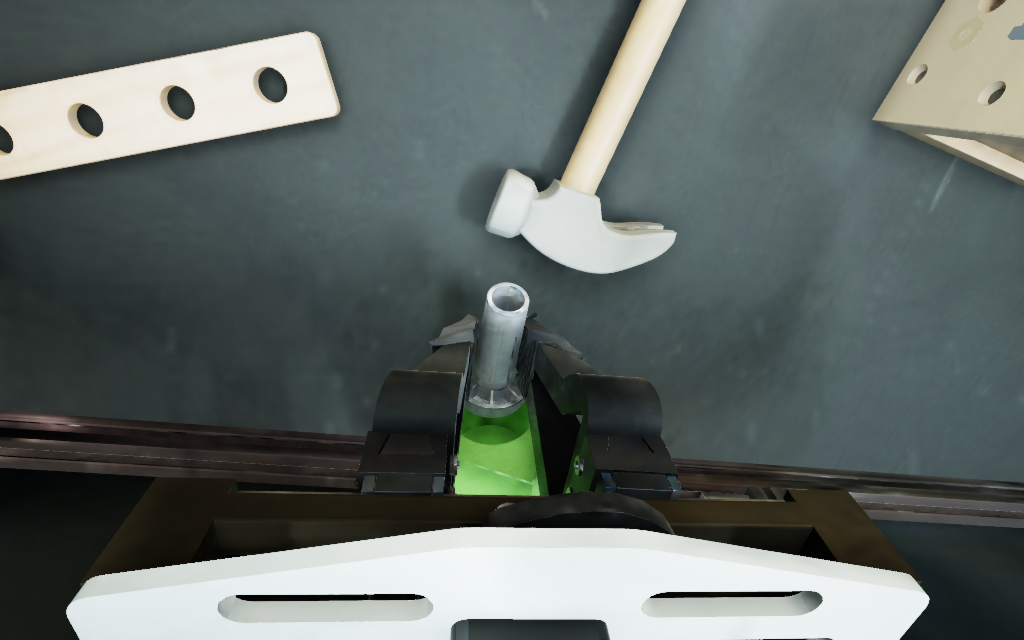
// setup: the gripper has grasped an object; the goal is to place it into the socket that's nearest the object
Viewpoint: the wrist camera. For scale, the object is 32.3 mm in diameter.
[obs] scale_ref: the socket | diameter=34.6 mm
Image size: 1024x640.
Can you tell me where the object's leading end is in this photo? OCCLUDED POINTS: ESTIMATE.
[490, 384]
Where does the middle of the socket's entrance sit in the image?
[491, 408]
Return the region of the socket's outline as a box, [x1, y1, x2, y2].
[448, 376, 534, 444]
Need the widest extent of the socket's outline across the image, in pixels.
87
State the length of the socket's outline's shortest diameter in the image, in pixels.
68
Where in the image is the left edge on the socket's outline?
[448, 406]
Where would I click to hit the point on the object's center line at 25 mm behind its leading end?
[497, 350]
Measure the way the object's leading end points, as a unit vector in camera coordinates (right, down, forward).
[-0.14, 0.60, 0.79]
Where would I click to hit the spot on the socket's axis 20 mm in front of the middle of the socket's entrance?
[493, 373]
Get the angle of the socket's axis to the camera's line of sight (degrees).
39
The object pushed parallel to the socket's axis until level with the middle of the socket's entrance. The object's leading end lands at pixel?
[490, 389]
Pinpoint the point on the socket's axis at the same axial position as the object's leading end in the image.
[492, 402]
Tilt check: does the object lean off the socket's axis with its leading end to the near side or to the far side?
Far side
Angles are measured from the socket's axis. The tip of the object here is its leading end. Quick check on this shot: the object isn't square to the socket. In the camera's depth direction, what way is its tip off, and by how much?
Away from the camera, 12°
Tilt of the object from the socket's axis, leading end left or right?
Left
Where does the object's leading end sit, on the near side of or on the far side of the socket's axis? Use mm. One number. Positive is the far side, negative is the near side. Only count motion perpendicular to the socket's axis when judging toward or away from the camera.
9.9
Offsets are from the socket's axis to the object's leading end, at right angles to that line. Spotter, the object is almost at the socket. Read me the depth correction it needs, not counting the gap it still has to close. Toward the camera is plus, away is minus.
+9.9 mm
